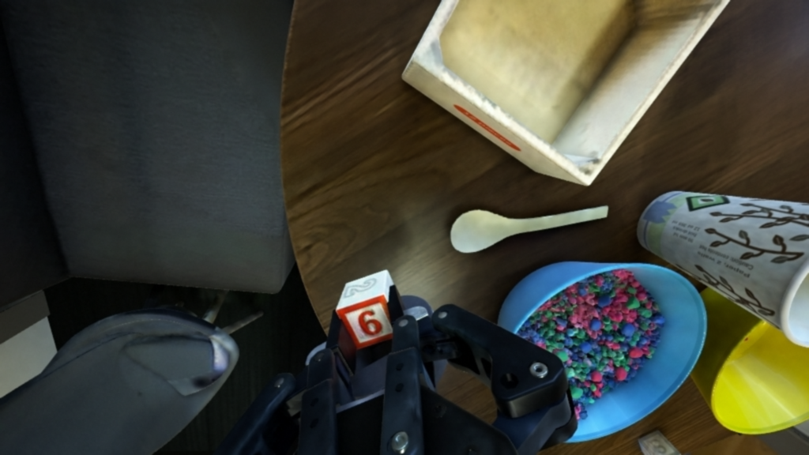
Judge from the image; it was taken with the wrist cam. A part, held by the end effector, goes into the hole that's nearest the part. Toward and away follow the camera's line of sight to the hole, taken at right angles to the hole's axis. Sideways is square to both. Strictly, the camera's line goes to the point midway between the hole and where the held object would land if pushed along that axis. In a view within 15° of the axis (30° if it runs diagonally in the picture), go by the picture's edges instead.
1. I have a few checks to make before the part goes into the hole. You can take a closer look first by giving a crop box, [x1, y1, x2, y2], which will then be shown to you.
[310, 270, 450, 410]
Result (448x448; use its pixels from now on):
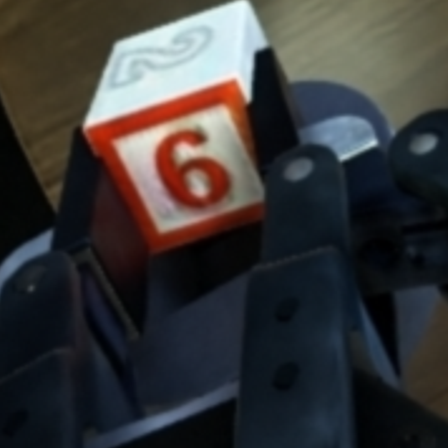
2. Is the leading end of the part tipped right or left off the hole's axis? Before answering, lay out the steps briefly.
Leading end at (229, 180)
20 mm back along its center line: (190, 98)
If it were straight, that would be at (175, 108)
The difference has a component of 18.6 px right
At about 5.42 px/mm, that's 18.6 / 5.42 = 3.4 mm
Its back end leans asin(3.4 / 20) = 10° that way, so its leading end points left
Final answer: left
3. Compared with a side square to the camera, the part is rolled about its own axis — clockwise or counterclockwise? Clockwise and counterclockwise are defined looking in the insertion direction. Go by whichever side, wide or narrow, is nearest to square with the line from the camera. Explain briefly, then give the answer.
Across its leading end, its midline runs from (160, 202) to (299, 158)
Square to the camera, that would run from (160, 218) to (295, 144)
So it's rolled about 20° clockwise
Final answer: clockwise
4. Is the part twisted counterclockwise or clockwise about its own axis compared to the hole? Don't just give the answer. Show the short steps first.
Across its leading end, its midline runs from (160, 202) to (299, 158)
Matched to the hole, that would run from (159, 207) to (298, 153)
So it's rolled about 7° clockwise
Final answer: clockwise
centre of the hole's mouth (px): (223, 216)
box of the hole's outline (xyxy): [147, 122, 309, 327]
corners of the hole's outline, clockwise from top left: (152, 199), (287, 122), (309, 237), (147, 327)
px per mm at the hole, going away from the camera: 3.0
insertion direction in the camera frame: [0.49, 0.80, 0.34]
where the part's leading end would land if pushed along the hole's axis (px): (240, 195)
